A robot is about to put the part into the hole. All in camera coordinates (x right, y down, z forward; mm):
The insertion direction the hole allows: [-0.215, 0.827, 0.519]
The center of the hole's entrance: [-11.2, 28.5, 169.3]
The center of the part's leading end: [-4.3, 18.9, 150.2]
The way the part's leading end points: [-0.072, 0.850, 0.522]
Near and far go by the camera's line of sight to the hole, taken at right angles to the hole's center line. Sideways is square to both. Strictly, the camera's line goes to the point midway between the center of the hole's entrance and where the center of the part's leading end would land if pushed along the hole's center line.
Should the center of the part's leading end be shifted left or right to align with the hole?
left
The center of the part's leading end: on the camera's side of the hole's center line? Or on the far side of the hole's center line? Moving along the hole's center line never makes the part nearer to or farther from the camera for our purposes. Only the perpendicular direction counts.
camera's side
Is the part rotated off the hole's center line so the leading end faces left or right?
right
